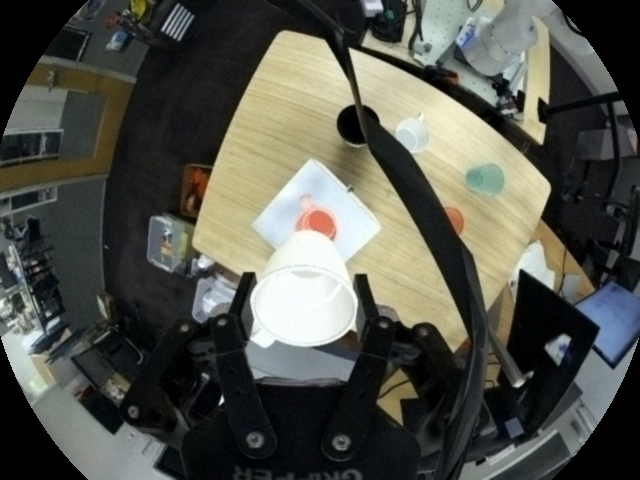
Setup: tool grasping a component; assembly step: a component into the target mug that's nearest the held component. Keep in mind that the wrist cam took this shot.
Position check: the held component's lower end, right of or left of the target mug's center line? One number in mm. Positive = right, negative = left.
+13.5

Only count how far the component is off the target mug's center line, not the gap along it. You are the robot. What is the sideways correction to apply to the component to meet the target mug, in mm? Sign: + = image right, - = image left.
-13.5 mm

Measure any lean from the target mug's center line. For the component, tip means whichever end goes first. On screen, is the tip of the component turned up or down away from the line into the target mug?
up

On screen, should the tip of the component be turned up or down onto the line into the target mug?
down

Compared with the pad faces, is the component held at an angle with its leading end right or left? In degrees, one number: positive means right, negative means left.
+1

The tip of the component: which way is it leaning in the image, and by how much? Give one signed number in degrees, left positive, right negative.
7°

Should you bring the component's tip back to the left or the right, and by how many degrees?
The right, 7°

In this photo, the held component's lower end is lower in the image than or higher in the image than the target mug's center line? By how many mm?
11.5 mm higher

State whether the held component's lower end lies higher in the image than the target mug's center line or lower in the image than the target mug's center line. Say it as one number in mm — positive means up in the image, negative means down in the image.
+11.5

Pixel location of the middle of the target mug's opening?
(315, 230)

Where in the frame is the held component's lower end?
(307, 256)

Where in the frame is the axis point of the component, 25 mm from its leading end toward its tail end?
(306, 273)

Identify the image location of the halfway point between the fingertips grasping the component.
(304, 280)

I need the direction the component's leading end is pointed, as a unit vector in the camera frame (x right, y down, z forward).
[-0.01, -0.43, 0.90]

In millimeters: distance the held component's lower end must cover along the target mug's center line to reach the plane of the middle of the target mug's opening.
Hard to tell at this size: probably 127 to 161 mm. A closer look would help.

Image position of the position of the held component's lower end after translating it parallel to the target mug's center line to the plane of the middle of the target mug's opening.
(325, 222)

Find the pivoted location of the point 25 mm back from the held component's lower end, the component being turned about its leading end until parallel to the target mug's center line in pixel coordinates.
(301, 267)
